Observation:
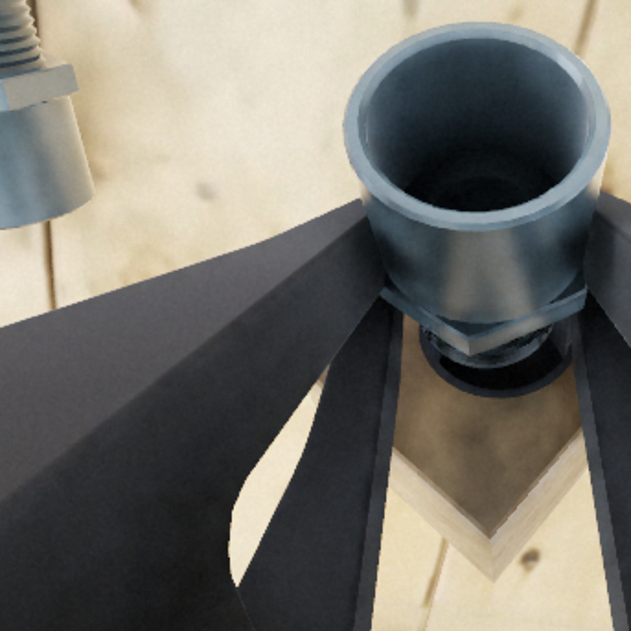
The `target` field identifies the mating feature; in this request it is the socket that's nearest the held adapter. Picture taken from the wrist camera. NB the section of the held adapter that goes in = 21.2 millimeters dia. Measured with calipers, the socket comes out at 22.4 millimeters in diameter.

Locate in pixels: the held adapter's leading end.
[487, 304]
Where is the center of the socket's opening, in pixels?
[500, 325]
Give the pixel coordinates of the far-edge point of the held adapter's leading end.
[485, 244]
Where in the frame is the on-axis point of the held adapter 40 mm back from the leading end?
[478, 129]
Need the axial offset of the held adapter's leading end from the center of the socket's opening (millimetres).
5.4 mm
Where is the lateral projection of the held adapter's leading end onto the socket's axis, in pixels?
[499, 304]
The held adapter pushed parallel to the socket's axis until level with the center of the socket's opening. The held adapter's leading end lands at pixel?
[488, 324]
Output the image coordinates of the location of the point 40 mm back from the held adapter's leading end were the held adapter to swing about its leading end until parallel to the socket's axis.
[477, 80]
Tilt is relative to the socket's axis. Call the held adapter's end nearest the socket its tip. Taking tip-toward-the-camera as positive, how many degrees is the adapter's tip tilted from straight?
-10 degrees
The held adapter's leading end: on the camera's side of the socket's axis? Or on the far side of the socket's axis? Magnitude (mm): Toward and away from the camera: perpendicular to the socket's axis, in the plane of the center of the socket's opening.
Far side, 0.1 mm
